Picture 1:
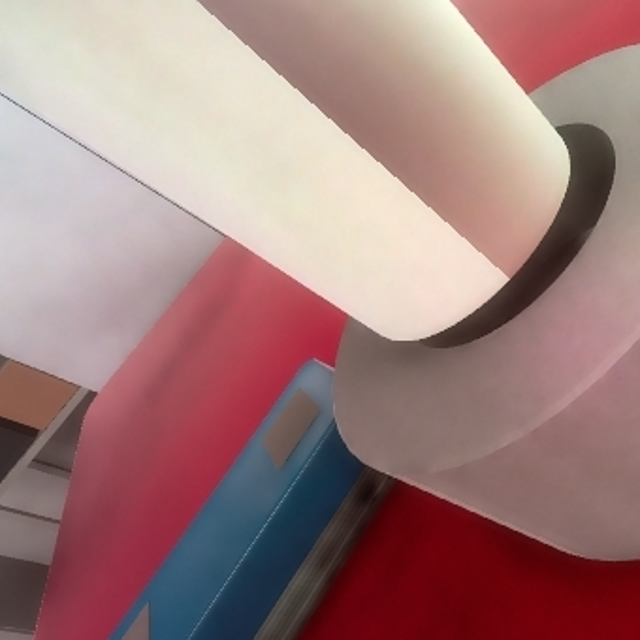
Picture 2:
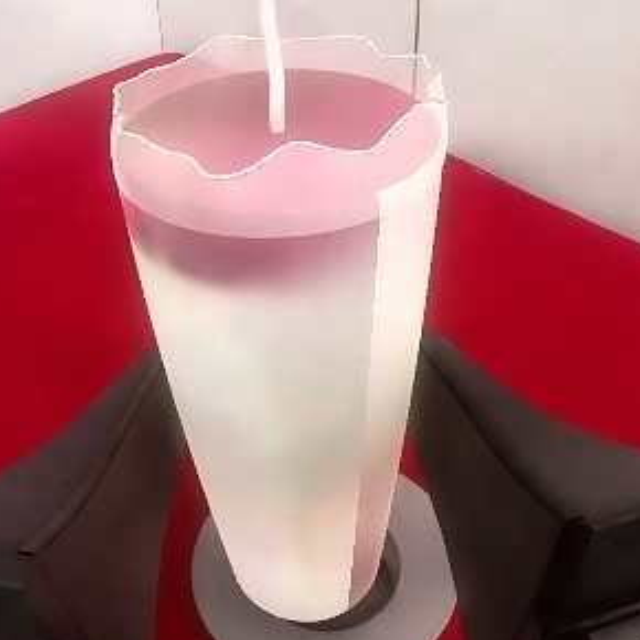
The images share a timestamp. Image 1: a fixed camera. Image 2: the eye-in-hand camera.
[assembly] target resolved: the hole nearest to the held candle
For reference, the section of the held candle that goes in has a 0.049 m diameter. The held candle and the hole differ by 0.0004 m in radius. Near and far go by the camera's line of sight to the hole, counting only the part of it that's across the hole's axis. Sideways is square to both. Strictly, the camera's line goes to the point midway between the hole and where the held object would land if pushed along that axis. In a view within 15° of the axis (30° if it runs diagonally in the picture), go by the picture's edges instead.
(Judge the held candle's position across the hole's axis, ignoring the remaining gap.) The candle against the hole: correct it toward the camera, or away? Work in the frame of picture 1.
toward the camera

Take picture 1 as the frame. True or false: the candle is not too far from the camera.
False

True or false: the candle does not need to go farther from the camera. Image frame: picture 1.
True

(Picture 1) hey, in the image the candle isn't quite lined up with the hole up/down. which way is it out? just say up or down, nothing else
down
